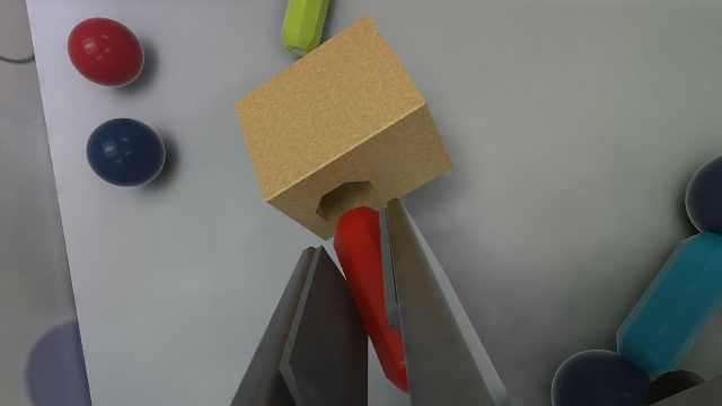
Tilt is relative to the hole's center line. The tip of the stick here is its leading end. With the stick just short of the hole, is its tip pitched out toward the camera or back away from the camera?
Out toward the camera
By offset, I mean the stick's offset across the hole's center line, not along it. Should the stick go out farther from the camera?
No
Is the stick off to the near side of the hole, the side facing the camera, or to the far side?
far
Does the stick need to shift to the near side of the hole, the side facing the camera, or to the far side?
near
